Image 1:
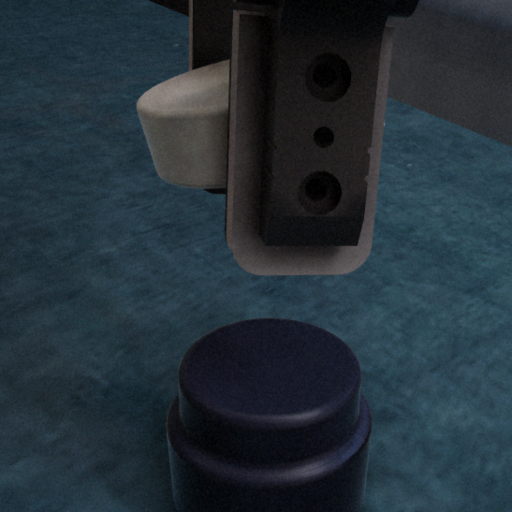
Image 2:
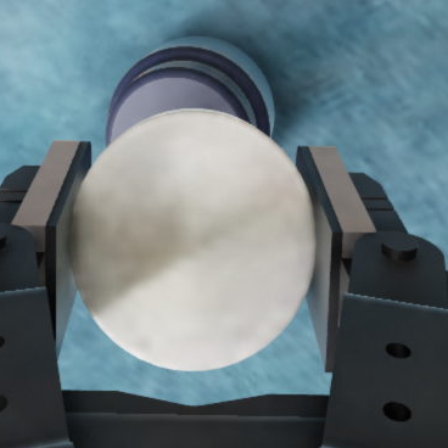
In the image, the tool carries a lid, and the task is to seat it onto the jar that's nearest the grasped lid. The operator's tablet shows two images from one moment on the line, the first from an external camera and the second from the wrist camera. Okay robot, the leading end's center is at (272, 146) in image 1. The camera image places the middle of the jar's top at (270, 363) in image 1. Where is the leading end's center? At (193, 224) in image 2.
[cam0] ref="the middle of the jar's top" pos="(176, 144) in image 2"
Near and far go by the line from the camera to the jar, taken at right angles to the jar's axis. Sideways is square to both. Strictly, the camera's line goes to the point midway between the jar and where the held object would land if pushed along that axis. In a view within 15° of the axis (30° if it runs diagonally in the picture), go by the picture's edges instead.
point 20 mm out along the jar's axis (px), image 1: (271, 271)
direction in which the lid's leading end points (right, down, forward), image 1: [0.17, 0.85, 0.50]
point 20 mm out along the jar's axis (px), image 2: (157, 173)
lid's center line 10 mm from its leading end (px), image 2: (193, 235)
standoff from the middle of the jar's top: 39 mm
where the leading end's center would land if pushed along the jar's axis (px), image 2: (222, 158)
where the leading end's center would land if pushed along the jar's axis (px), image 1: (271, 331)

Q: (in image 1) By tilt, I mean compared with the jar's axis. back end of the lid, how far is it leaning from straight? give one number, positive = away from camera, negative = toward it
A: +7.1°

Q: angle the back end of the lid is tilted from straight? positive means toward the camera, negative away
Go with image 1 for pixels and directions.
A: -7.1°

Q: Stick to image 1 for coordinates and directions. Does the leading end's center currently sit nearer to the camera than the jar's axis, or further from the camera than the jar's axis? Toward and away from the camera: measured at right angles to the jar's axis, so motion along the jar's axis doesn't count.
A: further

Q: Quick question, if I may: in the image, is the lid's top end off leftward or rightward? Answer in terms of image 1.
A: It is off 14.0° leftward.

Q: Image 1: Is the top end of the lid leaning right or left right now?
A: Left

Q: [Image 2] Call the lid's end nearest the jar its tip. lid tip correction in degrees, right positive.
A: 3.0

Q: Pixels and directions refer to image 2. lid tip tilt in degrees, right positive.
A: -3.0
